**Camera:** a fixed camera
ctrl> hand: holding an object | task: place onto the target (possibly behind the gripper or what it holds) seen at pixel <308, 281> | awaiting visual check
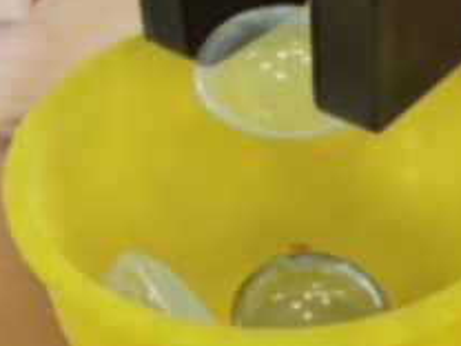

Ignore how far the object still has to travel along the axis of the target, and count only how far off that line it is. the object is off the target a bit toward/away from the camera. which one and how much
away, 3.2 mm
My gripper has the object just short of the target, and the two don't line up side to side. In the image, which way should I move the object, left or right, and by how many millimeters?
Right, 0.8 mm
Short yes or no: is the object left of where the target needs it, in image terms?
Yes
